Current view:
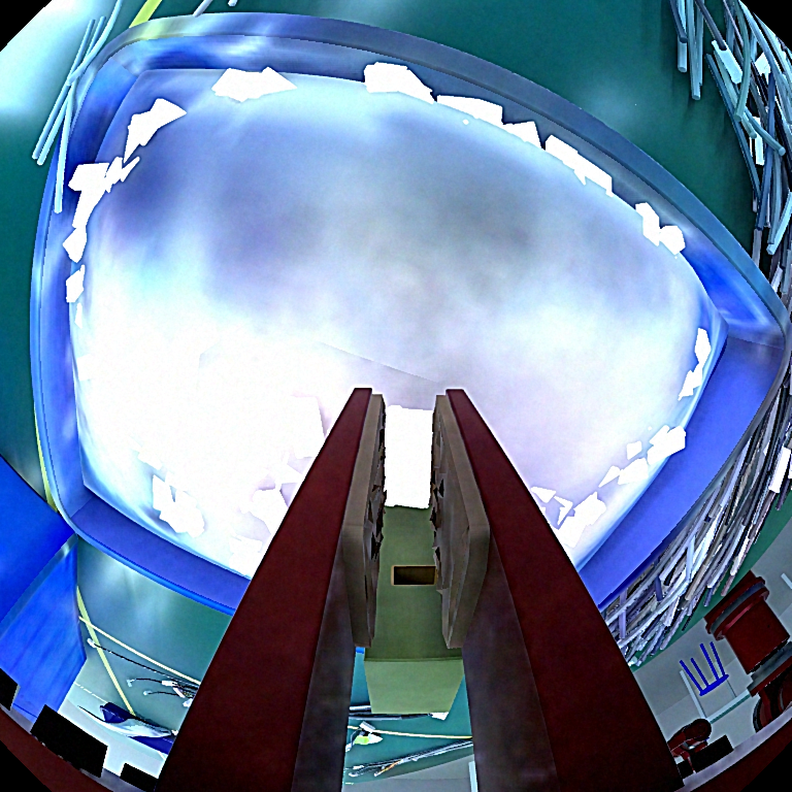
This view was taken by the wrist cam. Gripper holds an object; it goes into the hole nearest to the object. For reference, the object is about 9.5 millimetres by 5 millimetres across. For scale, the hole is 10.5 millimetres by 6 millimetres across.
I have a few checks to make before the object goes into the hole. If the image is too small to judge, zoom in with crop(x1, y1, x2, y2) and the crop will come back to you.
crop(260, 360, 550, 650)
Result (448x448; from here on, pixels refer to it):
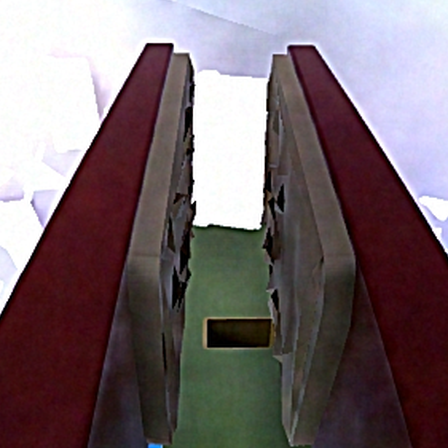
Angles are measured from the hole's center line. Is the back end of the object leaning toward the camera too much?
No
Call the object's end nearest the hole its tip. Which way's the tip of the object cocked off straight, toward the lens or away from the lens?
Toward
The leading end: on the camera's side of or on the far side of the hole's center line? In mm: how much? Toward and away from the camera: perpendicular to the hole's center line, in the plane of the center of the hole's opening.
3.2 mm to the far side
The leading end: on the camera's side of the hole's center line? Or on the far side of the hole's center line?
Far side
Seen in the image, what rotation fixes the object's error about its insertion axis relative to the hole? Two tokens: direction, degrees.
anticlockwise 17
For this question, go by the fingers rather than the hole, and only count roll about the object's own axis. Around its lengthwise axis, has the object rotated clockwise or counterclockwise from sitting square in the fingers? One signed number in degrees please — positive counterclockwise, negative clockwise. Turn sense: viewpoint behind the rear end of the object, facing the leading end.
-16
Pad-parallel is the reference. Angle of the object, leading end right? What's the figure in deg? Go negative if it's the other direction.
0
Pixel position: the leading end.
[228, 222]
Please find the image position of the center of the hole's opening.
[240, 332]
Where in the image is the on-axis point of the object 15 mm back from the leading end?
[231, 118]
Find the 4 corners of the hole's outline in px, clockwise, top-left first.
[206, 319], [272, 318], [275, 346], [206, 347]
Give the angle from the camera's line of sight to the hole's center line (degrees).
40
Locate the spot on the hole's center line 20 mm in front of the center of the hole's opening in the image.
[245, 237]
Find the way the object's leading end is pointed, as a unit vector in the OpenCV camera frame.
[-0.01, 0.98, 0.18]
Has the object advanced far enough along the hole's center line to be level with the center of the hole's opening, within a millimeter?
No
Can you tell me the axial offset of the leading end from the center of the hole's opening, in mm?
20.0
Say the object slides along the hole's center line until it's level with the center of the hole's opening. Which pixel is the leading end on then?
[225, 317]
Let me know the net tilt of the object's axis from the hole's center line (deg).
12
